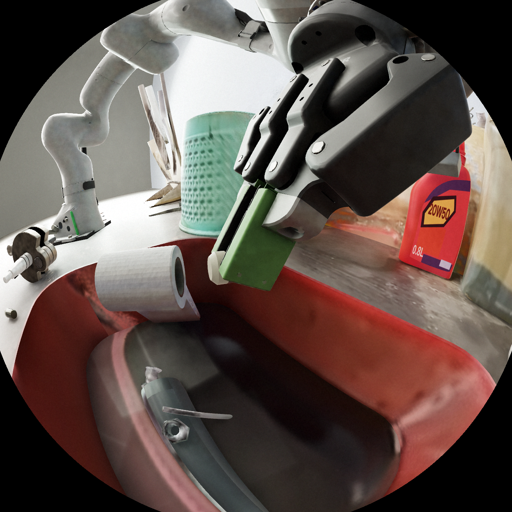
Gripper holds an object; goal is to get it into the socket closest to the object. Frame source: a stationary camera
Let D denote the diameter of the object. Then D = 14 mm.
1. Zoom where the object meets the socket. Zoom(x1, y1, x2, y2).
zoom(160, 230, 260, 330)
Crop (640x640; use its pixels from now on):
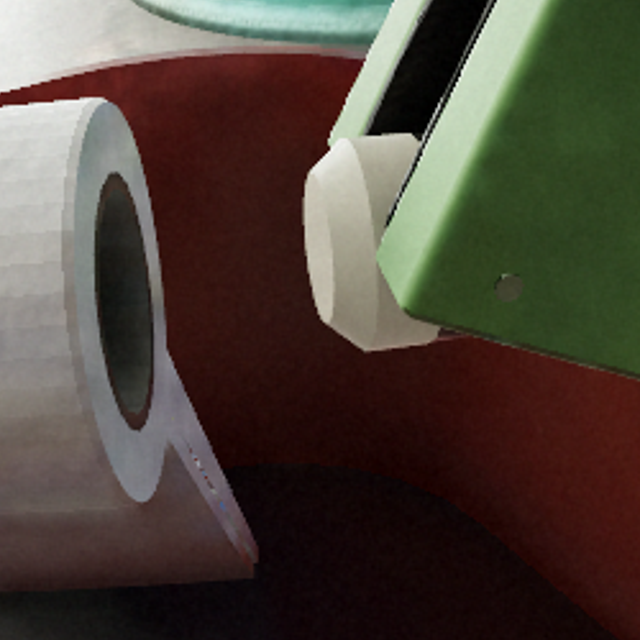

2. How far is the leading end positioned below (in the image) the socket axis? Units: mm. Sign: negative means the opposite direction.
-2.4

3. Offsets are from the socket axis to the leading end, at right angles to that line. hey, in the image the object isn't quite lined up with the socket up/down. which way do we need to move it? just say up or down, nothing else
down

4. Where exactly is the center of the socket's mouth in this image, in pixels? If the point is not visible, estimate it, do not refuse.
(126,301)

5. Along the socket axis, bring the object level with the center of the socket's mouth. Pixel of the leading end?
(124,264)

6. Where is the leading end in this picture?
(317,248)

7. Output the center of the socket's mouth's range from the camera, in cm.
8.1 cm

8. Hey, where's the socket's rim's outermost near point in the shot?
(100,305)

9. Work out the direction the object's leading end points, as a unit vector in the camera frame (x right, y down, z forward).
[-0.91, 0.08, -0.41]

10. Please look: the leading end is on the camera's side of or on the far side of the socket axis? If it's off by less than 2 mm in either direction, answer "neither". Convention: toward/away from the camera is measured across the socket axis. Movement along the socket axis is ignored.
neither

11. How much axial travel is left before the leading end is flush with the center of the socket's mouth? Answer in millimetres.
13.1 mm

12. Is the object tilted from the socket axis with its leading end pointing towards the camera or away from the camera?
Towards

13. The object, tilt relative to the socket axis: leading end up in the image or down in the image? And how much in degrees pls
Down, 0.9°

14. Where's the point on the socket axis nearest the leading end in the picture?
(321,285)
